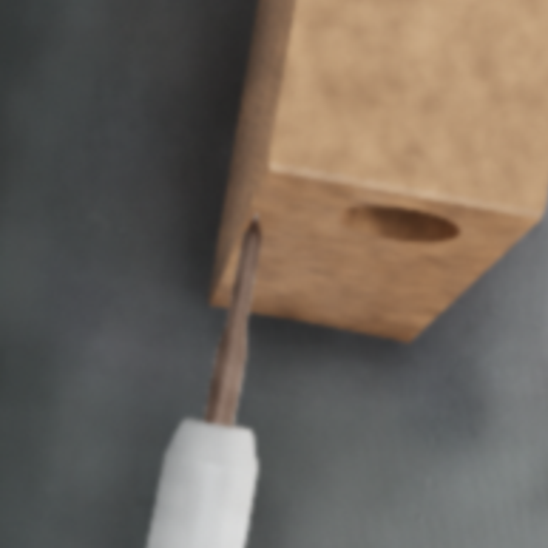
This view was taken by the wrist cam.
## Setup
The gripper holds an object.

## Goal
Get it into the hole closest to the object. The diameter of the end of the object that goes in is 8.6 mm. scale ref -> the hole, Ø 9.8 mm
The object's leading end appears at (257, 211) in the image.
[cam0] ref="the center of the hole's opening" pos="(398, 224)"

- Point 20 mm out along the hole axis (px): (354, 476)
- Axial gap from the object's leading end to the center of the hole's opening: 0.1 mm
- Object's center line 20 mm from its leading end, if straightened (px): (215, 459)
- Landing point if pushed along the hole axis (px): (257, 210)
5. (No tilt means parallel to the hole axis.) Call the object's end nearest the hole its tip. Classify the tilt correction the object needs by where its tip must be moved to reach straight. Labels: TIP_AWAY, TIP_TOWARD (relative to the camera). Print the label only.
TIP_AWAY
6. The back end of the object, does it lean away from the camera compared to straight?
Yes
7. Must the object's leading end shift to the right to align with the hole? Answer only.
Yes
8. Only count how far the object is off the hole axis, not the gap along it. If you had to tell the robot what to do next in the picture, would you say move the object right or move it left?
I'd say move it right.
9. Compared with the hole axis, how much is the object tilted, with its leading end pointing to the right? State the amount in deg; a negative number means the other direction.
+1
